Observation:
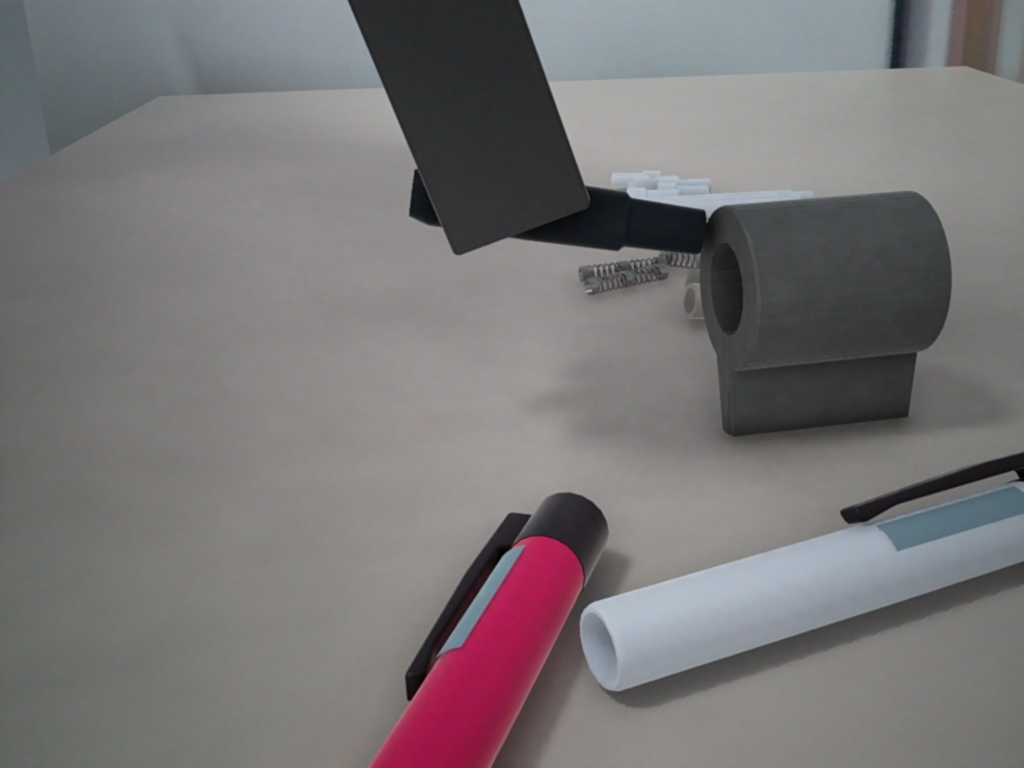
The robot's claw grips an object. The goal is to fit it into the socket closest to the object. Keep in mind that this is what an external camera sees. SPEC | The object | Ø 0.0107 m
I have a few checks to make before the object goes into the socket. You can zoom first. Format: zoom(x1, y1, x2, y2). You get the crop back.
zoom(500, 70, 880, 450)
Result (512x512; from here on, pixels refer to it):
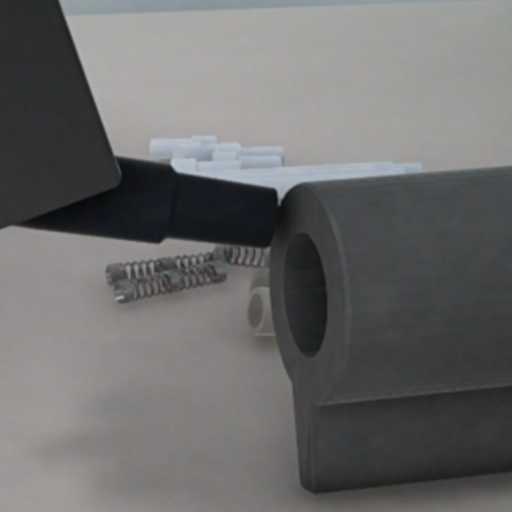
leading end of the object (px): (269,218)
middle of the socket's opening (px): (304,294)
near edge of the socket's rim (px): (327,294)
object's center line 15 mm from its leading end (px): (156,203)
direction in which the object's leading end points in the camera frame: [0.99, 0.12, 0.11]
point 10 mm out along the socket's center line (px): (229,301)
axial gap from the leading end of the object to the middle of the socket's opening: 2.2 mm
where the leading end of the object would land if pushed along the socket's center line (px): (285,217)

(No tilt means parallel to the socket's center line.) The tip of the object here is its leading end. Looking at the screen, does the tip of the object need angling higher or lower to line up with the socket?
Higher

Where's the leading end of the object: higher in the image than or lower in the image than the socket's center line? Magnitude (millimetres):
10.1 mm higher

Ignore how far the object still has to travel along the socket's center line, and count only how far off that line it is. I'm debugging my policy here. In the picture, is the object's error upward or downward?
Upward

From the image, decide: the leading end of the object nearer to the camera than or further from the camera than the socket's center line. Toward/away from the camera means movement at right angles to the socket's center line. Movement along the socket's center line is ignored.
further

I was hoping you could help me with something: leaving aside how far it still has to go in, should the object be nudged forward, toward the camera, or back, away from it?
forward
